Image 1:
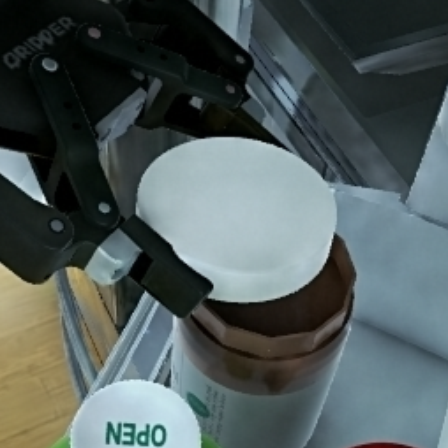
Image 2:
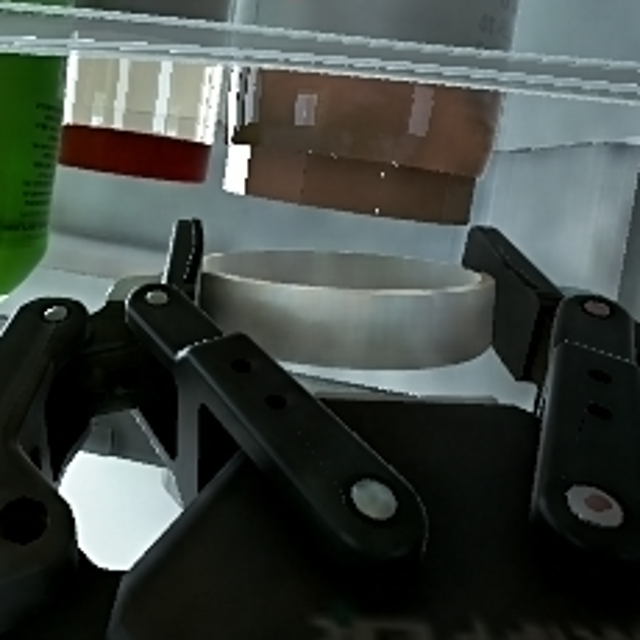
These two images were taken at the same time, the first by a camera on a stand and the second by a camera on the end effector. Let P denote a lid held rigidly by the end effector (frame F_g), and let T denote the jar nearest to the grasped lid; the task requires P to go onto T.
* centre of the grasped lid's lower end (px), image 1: (233, 229)
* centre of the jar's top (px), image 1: (271, 267)
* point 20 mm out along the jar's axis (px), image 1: (278, 235)
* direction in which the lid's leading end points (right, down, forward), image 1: [-0.13, 0.67, 0.73]
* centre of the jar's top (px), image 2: (341, 205)
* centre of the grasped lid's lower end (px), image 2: (335, 266)
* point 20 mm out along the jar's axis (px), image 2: (330, 274)
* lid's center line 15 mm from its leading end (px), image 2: (333, 324)
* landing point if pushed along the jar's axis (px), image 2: (344, 208)
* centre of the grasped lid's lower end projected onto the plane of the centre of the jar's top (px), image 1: (230, 252)
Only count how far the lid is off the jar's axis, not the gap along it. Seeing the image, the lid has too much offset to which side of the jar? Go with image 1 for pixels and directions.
The left
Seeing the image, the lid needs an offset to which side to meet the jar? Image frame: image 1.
The right
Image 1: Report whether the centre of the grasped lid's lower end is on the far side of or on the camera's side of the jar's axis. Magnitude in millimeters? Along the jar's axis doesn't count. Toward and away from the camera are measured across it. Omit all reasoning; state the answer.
far side, 3.9 mm
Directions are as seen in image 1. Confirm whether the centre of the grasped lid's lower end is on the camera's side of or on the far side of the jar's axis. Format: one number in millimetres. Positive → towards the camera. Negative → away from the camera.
-3.9
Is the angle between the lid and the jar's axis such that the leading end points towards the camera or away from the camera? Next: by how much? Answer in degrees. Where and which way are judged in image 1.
towards, 7°
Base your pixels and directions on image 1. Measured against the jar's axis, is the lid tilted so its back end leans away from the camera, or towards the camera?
away
